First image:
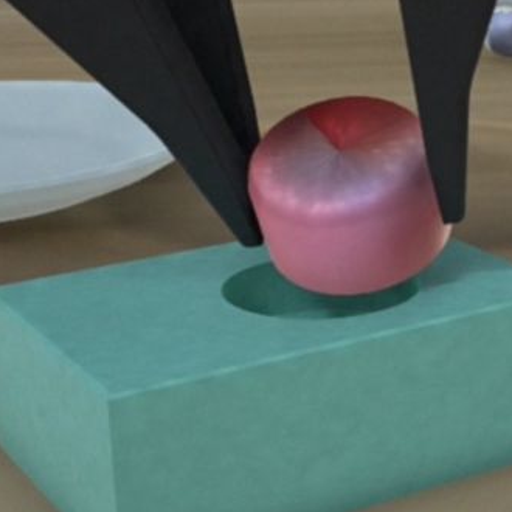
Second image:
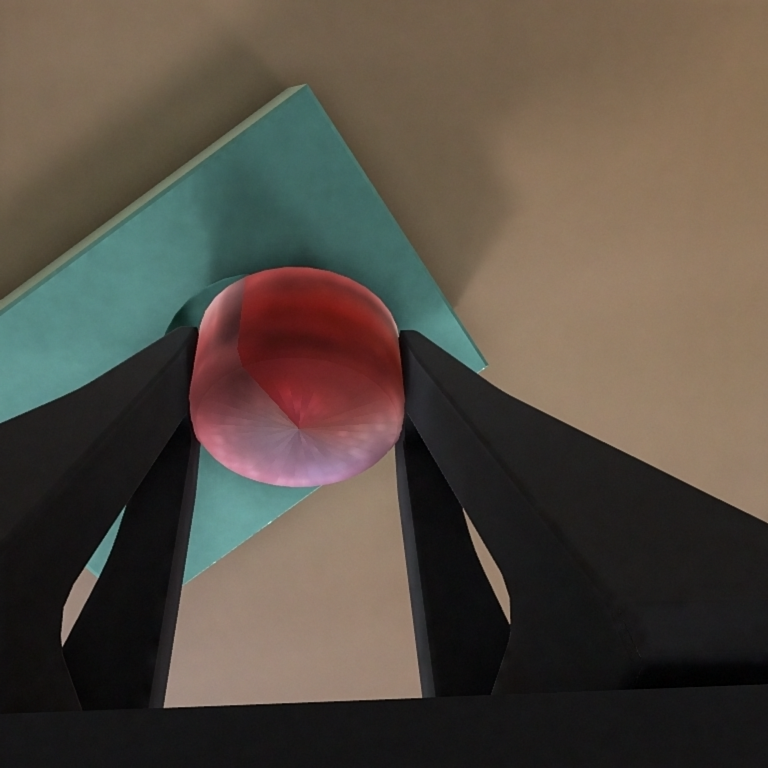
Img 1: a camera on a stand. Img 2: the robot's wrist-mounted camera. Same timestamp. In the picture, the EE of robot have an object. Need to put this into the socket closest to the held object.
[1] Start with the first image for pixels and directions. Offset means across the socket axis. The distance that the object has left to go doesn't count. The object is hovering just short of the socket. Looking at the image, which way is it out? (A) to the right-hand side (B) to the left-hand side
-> A
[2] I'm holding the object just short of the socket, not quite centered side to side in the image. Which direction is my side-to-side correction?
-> Leftward.
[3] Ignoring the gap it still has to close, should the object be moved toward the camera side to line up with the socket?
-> Yes
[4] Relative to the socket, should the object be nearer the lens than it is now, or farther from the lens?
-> Nearer
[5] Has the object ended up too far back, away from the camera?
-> Yes
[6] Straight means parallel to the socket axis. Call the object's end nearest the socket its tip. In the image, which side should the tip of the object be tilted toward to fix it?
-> Left
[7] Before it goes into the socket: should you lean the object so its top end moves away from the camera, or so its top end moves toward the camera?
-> away
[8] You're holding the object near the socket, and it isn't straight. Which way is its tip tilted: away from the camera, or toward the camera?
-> away
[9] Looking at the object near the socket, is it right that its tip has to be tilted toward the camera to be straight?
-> Yes
